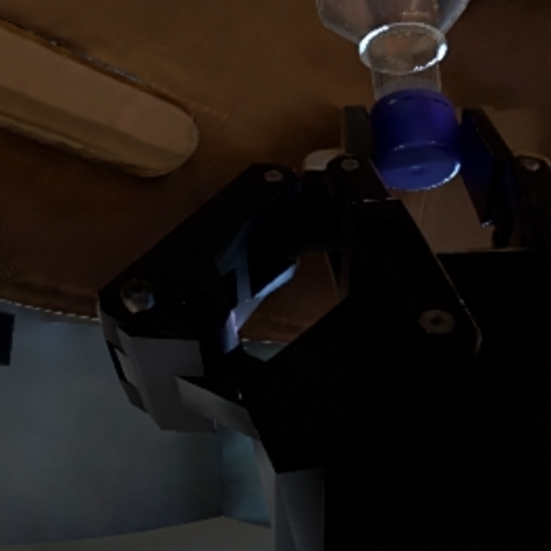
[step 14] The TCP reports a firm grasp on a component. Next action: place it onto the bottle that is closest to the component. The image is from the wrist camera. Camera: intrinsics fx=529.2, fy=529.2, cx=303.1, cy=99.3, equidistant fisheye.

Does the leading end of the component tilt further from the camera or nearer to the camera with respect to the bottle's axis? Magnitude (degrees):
11 deg further
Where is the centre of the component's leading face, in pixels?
[410, 115]
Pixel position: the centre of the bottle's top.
[407, 94]
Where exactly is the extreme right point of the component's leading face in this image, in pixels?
[454, 110]
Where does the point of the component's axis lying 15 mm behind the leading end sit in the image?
[414, 152]
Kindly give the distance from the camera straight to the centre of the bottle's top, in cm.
18.4 cm
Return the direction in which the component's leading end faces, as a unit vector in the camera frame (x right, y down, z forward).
[0.04, -0.77, 0.64]
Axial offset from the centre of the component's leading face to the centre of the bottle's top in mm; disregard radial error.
8.2 mm
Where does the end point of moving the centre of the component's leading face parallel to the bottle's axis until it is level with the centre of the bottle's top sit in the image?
[408, 94]
